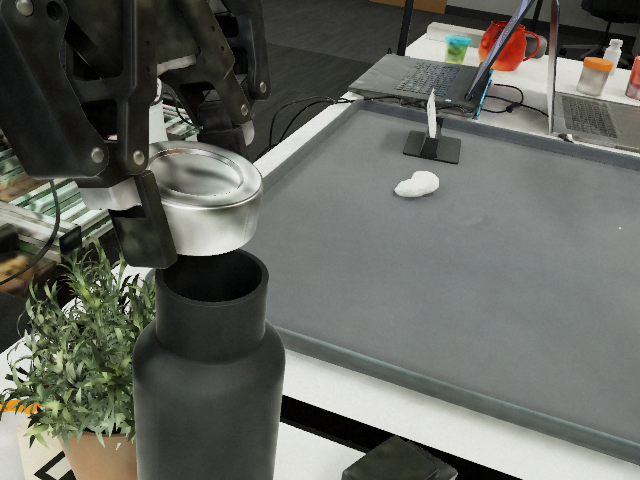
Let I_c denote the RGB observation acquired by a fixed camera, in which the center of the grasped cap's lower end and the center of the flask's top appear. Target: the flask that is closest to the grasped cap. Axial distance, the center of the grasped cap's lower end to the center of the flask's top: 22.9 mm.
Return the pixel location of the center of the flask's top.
(212, 272)
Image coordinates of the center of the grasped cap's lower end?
(189, 217)
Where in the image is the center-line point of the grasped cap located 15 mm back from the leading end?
(193, 186)
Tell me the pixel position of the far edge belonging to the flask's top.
(212, 243)
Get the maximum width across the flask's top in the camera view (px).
114
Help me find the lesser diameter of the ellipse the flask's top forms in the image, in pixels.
61
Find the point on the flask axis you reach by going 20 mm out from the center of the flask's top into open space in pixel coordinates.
(213, 232)
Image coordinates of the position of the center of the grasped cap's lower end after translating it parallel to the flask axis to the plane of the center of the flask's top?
(189, 262)
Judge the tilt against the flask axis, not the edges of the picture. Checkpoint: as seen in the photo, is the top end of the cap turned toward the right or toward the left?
right
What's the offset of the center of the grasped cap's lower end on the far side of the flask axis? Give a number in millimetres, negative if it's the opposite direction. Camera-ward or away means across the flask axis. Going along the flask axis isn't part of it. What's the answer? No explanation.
8.2
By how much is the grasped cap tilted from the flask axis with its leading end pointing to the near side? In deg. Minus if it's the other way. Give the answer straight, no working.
-4
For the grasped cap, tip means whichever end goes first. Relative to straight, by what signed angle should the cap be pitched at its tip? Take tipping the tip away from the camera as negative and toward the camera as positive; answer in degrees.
+4°
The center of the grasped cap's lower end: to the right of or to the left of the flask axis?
left
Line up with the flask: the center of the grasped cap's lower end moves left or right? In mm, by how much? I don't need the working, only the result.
10.2 mm right
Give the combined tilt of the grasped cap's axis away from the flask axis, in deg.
7
